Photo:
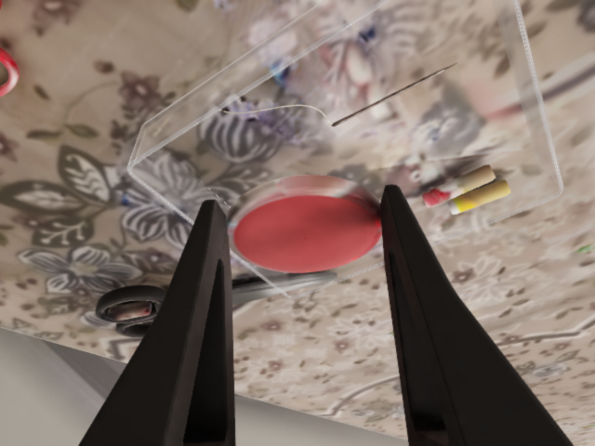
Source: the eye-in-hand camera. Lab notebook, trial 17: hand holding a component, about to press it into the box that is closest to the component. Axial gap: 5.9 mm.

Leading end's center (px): x=304, y=222
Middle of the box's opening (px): x=356, y=182
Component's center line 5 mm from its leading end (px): x=305, y=236
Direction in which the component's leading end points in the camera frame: [-0.06, -0.83, 0.55]
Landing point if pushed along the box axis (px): x=303, y=208
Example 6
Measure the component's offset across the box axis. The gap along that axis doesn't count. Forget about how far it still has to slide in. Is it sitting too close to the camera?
No
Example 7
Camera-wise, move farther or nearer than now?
Nearer
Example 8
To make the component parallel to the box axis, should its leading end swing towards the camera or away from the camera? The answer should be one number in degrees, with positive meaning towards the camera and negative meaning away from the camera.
-9
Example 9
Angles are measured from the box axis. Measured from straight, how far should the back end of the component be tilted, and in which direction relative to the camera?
9°, toward the camera
